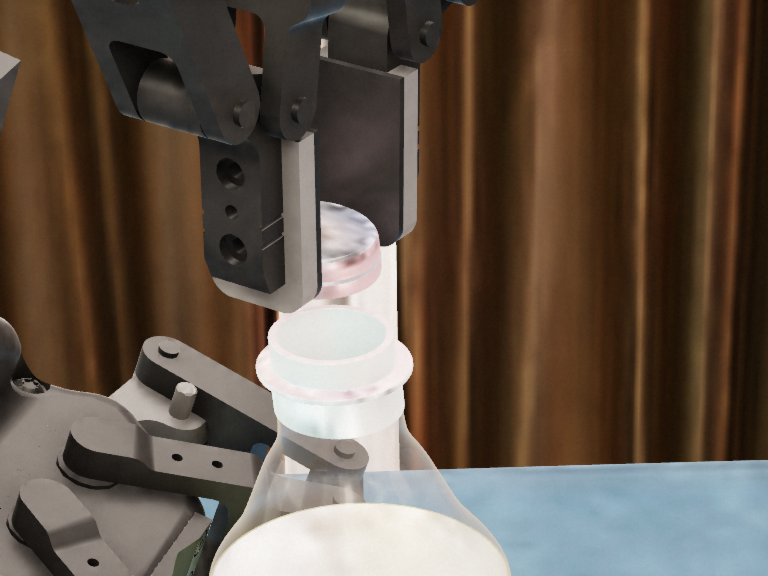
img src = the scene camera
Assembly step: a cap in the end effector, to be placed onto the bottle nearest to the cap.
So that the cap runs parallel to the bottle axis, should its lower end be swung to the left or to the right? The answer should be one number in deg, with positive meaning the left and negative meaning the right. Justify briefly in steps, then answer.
Lower end at (310, 265)
10 mm back along its center line: (313, 221)
If it were straight, that would be at (309, 220)
The difference has a component of 3.7 px to the right
At about 5.04 px/mm, that's 3.7 / 5.04 = 0.7 mm
Its upper end leans asin(0.7 / 10) = 4° that way, so its lower end points to the left
Answer: -4
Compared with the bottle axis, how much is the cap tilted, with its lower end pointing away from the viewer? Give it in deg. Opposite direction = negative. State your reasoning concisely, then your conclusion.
Lower end at (310, 265)
10 mm back along its center line: (313, 221)
If it were straight, that would be at (309, 220)
The difference has a component of 0.7 px toward the viewer
At about 2.24 px/mm, that's 0.7 / 2.24 = 0.3 mm
Its upper end leans asin(0.3 / 10) = 2° that way, so its lower end points away from the viewer
Answer: 2
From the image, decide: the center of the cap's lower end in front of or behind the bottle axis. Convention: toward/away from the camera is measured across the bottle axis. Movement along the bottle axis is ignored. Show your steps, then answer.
Lower end at (310, 265), bottle at (330, 332)
Gap along the axis ≈ 6.4 mm
Pushed straight on, it lands at (311, 293)
Its miss has a component of 39.9 px away from the viewer
Scale that way ≈ 2.38 px/mm
Offset = 39.9 / 2.38 = 16.8 mm
Answer: Behind
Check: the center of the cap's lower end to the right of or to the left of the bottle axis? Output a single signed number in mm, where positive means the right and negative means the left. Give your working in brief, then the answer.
Lower end at (310, 265), bottle at (330, 332)
Gap along the axis ≈ 6.4 mm
Pushed straight on, it lands at (311, 293)
Its miss has a component of 17.8 px to the left
Scale that way ≈ 5.04 px/mm
Offset = 17.8 / 5.04 = 3.5 mm
Answer: -3.5
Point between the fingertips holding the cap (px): (315, 232)
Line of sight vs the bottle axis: 61 degrees
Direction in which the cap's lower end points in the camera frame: [-0.06, 0.87, 0.49]
